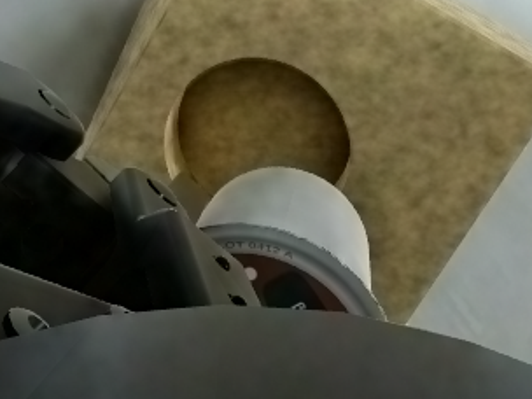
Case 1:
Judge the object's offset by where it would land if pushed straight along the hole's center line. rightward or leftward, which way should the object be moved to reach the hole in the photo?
leftward
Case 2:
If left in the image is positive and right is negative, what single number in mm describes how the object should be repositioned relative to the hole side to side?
+12.7 mm
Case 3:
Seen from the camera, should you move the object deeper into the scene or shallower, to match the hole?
Shallower
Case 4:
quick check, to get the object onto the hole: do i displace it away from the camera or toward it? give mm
toward the camera, 11.4 mm
